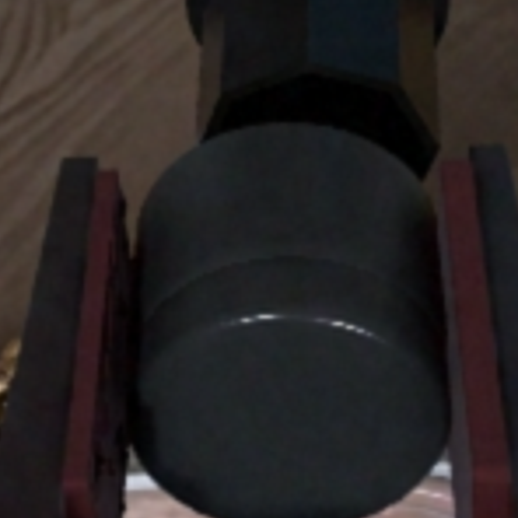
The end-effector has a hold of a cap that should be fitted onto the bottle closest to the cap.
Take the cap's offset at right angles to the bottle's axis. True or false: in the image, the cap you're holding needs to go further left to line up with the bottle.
False
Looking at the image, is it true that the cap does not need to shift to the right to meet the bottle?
No
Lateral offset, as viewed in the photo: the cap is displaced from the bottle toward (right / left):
Left
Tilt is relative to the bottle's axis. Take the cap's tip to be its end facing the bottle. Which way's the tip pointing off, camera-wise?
Away from the camera.
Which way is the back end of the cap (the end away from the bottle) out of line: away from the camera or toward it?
Toward it
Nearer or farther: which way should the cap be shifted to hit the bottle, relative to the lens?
Nearer
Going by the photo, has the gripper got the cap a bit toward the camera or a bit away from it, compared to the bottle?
A bit away from the camera, 3.0 mm.
